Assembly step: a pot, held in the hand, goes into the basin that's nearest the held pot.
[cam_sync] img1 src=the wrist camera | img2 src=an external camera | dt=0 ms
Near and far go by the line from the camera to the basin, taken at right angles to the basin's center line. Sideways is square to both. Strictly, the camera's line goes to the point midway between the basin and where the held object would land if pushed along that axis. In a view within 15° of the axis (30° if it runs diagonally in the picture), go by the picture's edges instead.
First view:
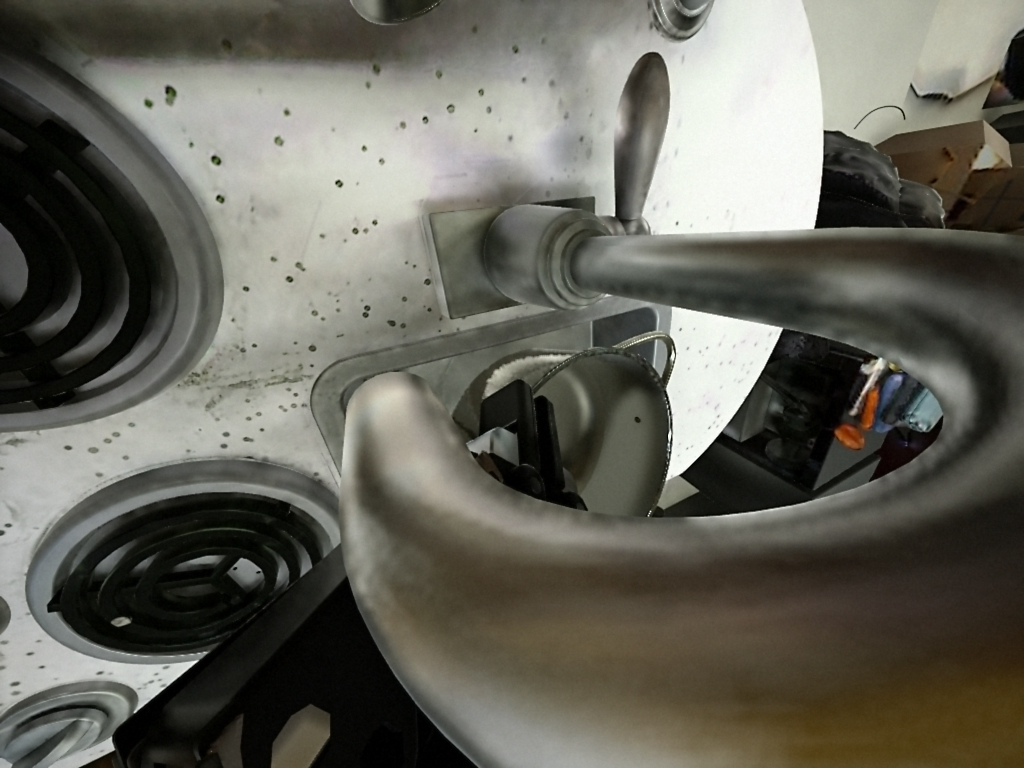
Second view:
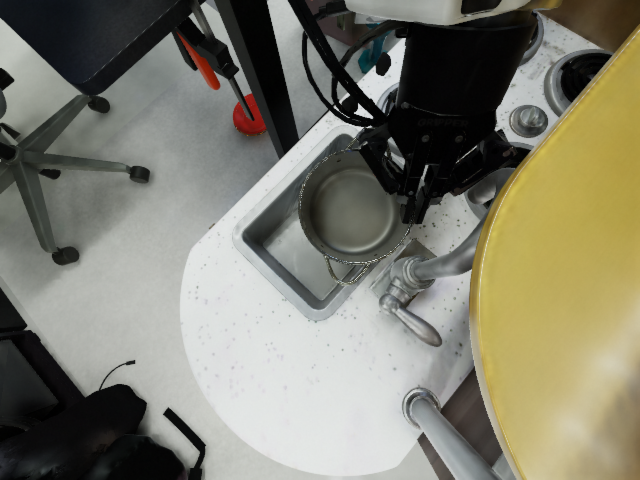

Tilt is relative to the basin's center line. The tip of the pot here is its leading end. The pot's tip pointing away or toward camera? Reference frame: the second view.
away

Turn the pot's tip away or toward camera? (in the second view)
toward

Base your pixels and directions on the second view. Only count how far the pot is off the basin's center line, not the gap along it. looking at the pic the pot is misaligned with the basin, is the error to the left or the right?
to the right
